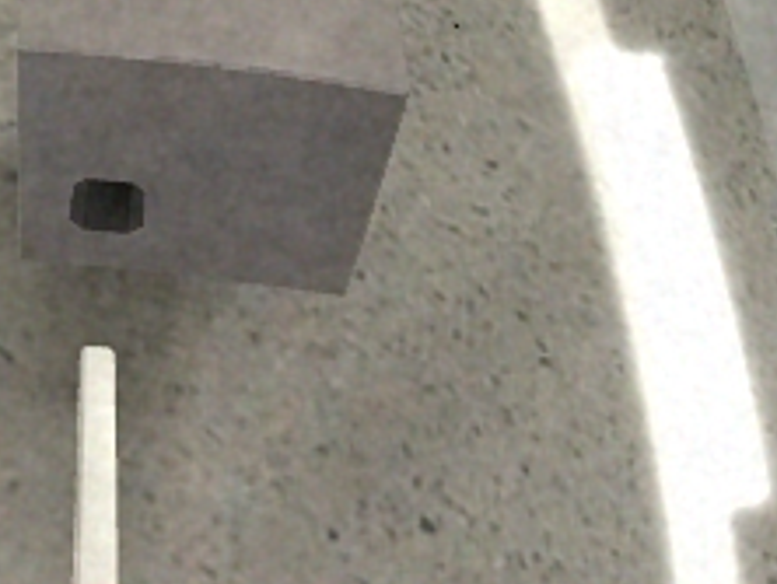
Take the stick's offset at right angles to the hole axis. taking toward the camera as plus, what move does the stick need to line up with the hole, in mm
+5.7 mm

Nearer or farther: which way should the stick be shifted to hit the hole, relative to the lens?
Nearer

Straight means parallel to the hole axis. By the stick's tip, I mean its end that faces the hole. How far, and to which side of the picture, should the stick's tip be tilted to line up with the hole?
3.6° to the right
